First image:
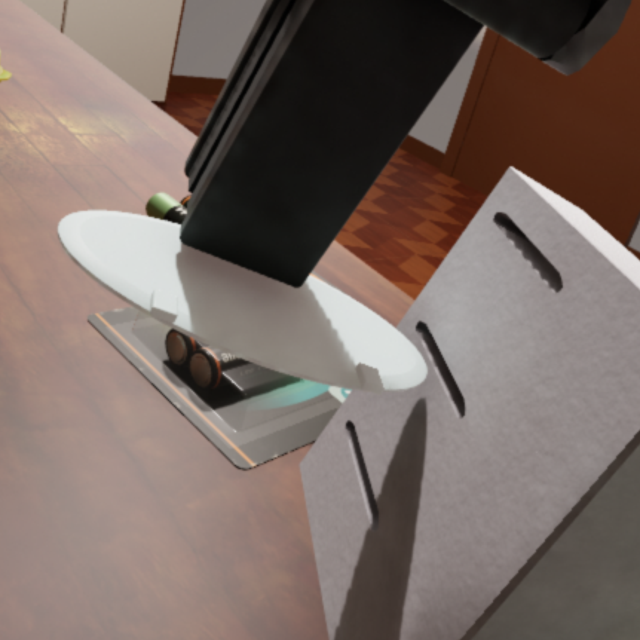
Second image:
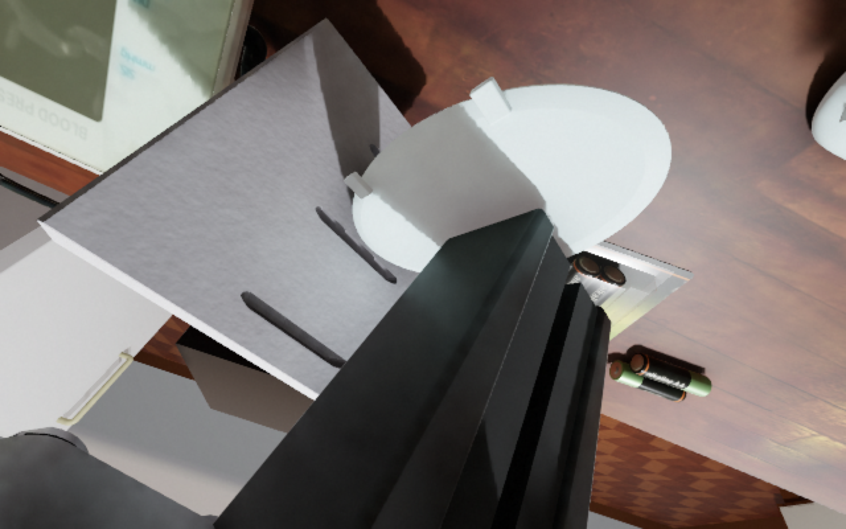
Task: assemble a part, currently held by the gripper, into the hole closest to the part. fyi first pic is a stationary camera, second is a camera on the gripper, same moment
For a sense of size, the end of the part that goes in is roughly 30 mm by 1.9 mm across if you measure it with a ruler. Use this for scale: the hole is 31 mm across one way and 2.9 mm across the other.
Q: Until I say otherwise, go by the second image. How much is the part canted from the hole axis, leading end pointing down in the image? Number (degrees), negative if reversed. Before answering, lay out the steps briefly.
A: Leading end at [369, 246]
50 mm back along its center line: [536, 183]
If it were straight, that would be at [533, 197]
The difference has a component of 12.9 px up in the image
At about 6.0 px/mm, that's 12.9 / 6.0 = 2.2 mm
Its tail end leans asin(2.2 / 50) = 3° that way, so its leading end points down in the image
=> 3
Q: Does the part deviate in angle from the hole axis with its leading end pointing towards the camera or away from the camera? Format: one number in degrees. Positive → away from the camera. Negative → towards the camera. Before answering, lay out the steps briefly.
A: If it were straight, the part would be seen about 34° from end-on
It's seen about 37° from end-on
Its tail end leans 37 - 34 = 3° away from the camera, so its leading end points towards the camera
=> -3
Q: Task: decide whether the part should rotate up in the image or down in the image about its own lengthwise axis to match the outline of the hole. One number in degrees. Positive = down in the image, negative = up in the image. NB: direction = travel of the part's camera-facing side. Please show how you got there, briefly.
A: Across its leading end, its midline runs from [355, 232] to [383, 260]
Matched to the hole, that would run from [355, 232] to [383, 259]
So it's rolled about 1° up in the image
=> 1
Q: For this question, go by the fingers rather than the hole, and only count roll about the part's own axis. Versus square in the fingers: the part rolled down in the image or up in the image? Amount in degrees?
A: Down, 6°
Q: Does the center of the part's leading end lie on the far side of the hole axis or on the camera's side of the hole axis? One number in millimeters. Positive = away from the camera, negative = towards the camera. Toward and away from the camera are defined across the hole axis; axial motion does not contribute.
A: 2.4
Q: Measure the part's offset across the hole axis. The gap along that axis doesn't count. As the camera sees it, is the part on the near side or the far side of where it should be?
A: the far side
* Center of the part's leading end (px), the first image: [424, 362]
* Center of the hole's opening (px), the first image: [439, 364]
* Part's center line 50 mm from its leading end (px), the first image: [173, 268]
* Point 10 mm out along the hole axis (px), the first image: [396, 344]
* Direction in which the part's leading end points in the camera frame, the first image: [0.85, 0.37, 0.38]
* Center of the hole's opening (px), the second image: [358, 248]
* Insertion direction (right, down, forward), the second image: [-0.66, 0.12, 0.74]
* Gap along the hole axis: 1.8 mm
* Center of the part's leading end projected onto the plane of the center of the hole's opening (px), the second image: [366, 247]
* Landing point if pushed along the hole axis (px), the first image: [431, 366]
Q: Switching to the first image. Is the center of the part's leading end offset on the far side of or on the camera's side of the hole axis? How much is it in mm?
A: Far side, 2.2 mm
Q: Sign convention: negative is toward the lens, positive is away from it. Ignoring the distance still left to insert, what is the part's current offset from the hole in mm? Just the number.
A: 2.2
